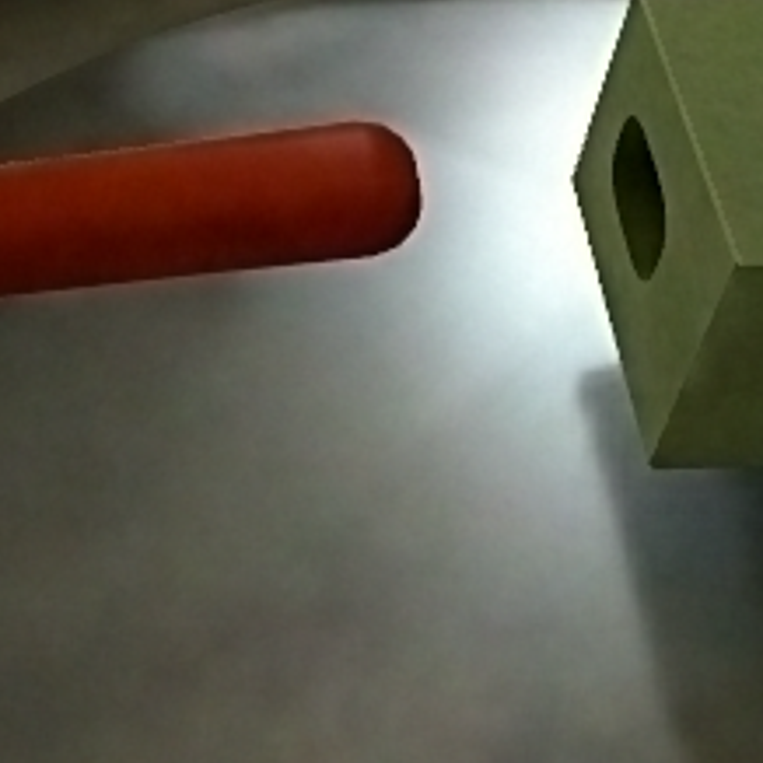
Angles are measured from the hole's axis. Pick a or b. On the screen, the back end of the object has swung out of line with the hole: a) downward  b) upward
a

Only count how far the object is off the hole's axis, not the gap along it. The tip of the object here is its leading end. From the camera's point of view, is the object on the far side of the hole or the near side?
The near side

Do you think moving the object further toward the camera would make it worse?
Yes

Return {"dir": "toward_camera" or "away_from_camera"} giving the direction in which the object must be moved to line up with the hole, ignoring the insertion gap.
{"dir": "away_from_camera"}

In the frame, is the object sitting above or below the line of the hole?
Above

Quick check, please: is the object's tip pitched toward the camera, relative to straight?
Yes

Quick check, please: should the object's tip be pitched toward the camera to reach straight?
No
